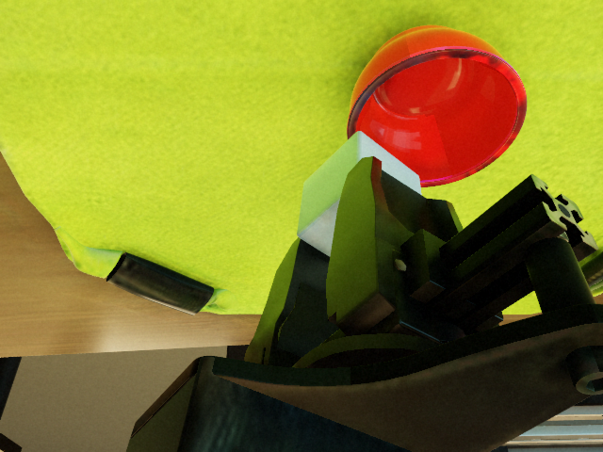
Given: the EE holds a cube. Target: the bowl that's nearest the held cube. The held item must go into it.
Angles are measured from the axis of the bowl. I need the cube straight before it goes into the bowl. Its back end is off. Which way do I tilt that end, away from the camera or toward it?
Away from the camera.

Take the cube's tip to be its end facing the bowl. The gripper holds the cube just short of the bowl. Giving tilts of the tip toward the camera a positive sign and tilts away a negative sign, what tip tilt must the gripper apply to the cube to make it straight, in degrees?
+10.2°

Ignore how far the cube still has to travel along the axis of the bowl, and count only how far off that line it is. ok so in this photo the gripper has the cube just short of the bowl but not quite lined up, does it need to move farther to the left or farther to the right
farther to the right

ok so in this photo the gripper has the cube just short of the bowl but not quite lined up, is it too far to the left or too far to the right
too far to the left

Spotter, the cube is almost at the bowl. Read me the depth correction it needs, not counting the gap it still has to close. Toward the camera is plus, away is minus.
+9.4 mm

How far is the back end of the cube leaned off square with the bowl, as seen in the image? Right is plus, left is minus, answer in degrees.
-3.3°

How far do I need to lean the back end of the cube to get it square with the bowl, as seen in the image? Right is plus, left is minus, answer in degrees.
3.3°
